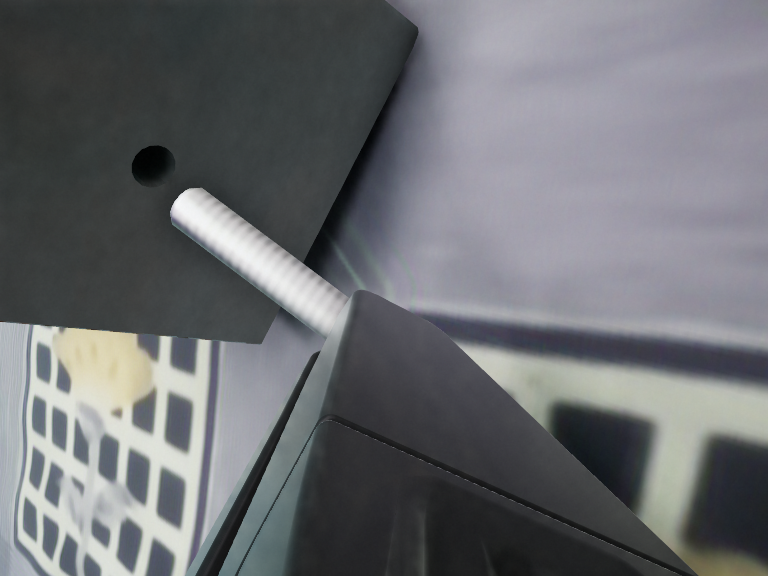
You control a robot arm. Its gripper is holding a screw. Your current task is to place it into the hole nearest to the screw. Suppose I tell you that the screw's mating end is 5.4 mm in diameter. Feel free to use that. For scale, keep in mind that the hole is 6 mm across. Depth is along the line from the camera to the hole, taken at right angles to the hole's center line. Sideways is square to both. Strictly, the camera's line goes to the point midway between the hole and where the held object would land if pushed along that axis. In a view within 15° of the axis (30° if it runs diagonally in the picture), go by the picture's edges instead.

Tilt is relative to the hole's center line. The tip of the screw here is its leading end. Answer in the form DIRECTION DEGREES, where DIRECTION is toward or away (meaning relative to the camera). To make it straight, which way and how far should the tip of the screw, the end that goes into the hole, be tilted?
away 32

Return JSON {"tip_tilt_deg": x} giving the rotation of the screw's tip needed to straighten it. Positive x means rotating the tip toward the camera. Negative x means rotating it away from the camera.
{"tip_tilt_deg": -32}

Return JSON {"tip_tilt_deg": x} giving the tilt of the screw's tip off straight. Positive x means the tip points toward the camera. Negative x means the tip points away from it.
{"tip_tilt_deg": 32}

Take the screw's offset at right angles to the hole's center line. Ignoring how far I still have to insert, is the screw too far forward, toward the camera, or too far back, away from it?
It's too far forward.
